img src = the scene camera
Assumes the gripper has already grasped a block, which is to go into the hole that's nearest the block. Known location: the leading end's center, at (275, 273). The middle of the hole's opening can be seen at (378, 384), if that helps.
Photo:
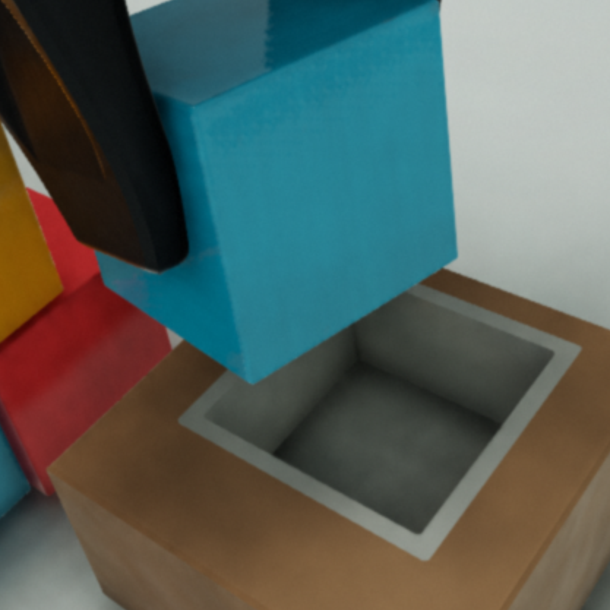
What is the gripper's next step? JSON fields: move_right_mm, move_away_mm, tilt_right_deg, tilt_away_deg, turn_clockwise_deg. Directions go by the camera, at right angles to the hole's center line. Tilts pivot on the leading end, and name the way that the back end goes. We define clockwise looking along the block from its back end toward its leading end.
{"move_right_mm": 13.3, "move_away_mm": -7.6, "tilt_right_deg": 1, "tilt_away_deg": -10, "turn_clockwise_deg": -12}
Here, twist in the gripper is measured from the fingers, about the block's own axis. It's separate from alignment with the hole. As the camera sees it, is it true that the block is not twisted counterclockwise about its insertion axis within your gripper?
Yes
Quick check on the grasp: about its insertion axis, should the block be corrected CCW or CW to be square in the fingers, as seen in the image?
CCW
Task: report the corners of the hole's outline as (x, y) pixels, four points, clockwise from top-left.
(346, 268), (556, 352), (419, 536), (201, 416)
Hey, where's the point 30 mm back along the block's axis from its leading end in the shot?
(241, 90)
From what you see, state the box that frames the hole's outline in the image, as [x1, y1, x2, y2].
[201, 268, 556, 536]
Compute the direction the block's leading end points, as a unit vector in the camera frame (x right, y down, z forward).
[0.17, 0.84, 0.51]
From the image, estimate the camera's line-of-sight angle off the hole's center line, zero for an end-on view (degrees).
42°
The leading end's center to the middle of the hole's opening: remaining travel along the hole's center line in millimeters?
19.7 mm
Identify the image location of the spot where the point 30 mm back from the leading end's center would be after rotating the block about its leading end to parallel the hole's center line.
(244, 107)
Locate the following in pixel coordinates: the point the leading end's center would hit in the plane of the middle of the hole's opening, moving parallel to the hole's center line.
(291, 361)
